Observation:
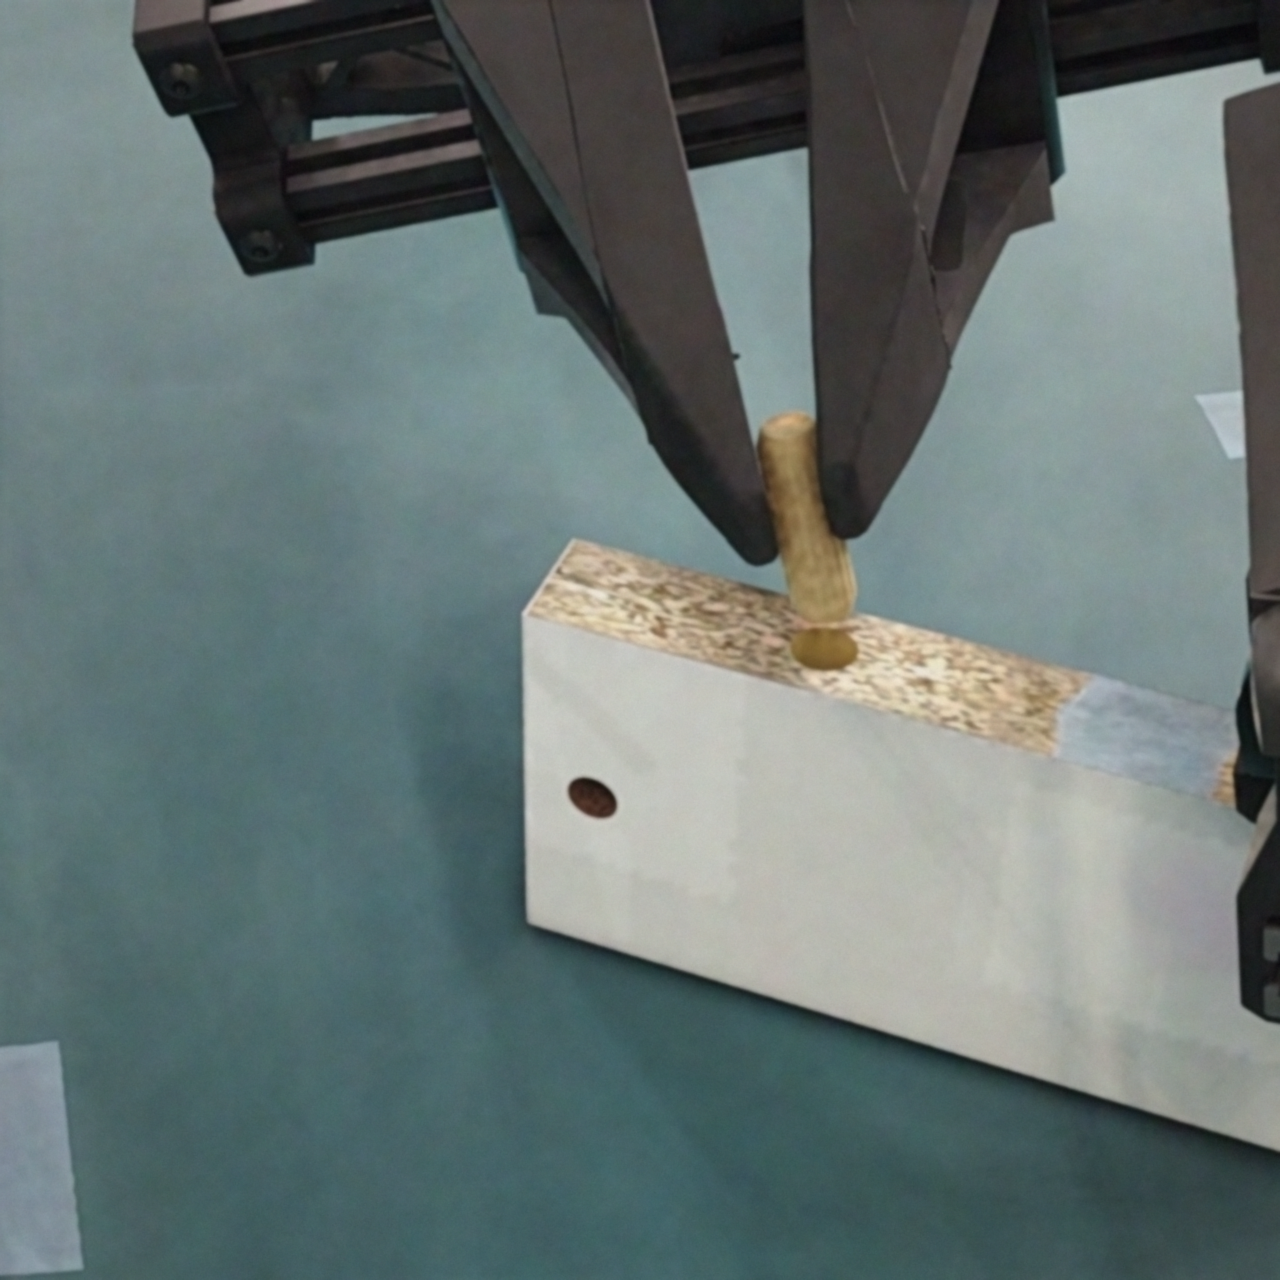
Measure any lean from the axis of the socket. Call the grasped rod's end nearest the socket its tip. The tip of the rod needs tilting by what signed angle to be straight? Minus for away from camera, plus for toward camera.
-9°
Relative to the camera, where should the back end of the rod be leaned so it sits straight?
Toward the camera
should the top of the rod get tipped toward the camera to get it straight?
yes
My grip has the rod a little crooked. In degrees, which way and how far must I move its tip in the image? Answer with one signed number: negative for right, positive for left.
15°
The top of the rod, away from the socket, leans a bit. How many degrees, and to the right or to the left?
15° to the left
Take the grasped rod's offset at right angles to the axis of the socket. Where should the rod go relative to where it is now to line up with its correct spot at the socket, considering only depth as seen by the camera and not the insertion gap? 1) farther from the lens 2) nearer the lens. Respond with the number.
2
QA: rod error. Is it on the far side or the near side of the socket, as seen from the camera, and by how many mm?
Far side, 1.8 mm
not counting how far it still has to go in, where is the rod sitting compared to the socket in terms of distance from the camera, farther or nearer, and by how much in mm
farther, 1.8 mm
